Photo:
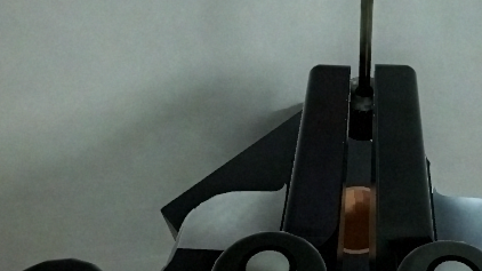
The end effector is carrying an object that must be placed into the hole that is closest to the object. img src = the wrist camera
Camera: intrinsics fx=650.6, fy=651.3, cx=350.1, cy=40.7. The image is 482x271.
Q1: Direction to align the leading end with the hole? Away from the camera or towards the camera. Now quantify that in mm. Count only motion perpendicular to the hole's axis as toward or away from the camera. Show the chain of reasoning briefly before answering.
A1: Leading end at [363, 124], hole at [356, 218]
Gap along the axis ≈ 16.7 mm
Pushed straight in, it lands at [366, 180]
Its miss has a component of 37.9 px away from the camera
Scale that way ≈ 4.78 px/mm
Offset = 37.9 / 4.78 = 7.9 mm
Answer: towards, 7.9 mm

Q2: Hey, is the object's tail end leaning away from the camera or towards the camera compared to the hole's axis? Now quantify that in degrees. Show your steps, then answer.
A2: Leading end at [363, 124]
20 mm back along its center line: [365, 36]
If it were straight, that would be at [358, 39]
The difference has a component of 2.6 px away from the camera
At about 4.72 px/mm, that's 2.6 / 4.72 = 0.6 mm
Its tail end leans asin(0.6 / 20) = 2° that way, so its leading end points towards the camera
Answer: away, 2°

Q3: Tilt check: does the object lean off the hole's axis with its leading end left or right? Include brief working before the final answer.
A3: Leading end at [363, 124]
20 mm back along its center line: [365, 36]
If it were straight, that would be at [358, 39]
The difference has a component of 8.0 px right
At about 6.76 px/mm, that's 8.0 / 6.76 = 1.2 mm
Its tail end leans asin(1.2 / 20) = 3° that way, so its leading end points left
Answer: left
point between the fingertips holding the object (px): [363, 113]
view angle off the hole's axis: 30°
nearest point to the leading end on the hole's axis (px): [352, 164]
